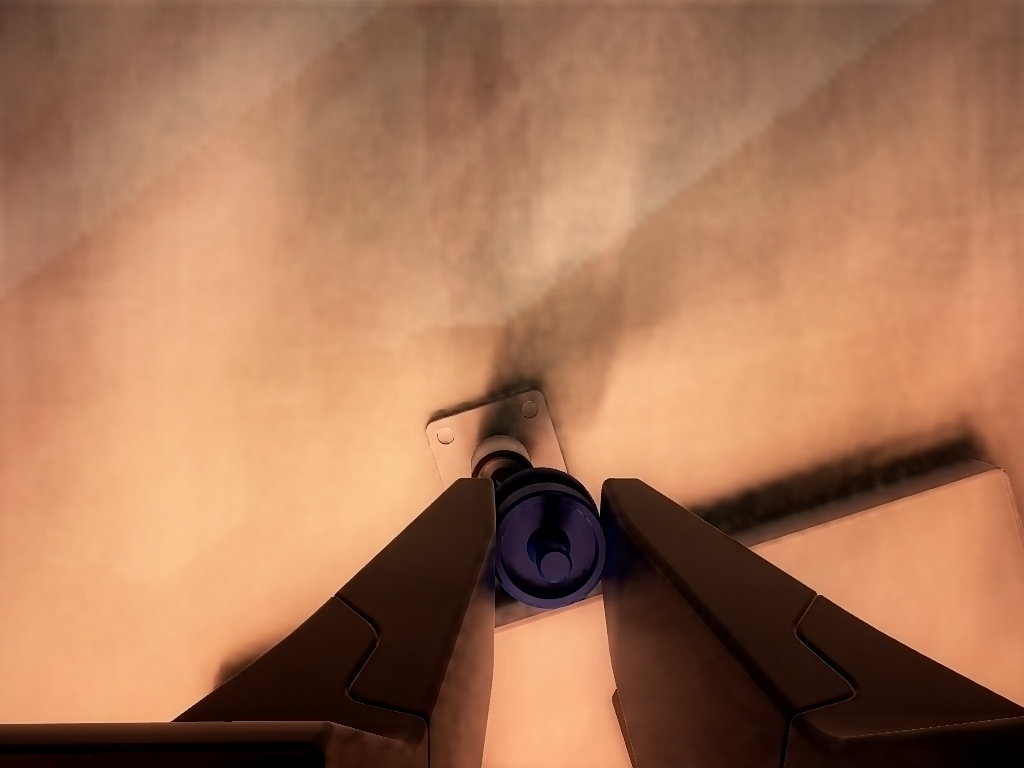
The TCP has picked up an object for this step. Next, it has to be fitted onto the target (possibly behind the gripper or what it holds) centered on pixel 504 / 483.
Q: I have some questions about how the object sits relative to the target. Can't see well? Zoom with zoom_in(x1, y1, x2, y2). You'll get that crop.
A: zoom_in(420, 420, 660, 660)
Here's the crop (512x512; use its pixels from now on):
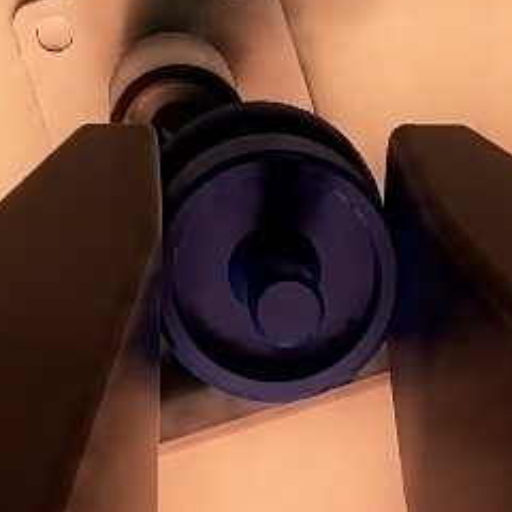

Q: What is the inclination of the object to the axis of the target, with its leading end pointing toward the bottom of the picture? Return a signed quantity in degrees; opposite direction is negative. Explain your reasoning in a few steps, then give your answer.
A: Leading end at (257, 221)
20 mm back along its center line: (285, 302)
If it were straight, that would be at (286, 312)
The difference has a component of 9.3 px toward the top of the picture
At about 20.1 px/mm, that's 9.3 / 20.1 = 0.5 mm
Its back end leans asin(0.5 / 20) = 1° that way, so its leading end points toward the bottom of the picture
=> 1

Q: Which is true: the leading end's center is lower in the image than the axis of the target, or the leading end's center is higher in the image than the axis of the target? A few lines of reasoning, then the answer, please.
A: Leading end at (257, 221), target at (179, 135)
Gap along the axis ≈ 0.7 mm
Pushed straight on, it lands at (256, 218)
Its miss has a component of 83.3 px toward the bottom of the picture
Scale that way ≈ 16.74 px/mm
Offset = 83.3 / 16.74 = 5.0 mm
=> Lower
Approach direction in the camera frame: [-0.04, -0.07, 1.00]
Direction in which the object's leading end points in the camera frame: [-0.04, -0.05, 1.00]
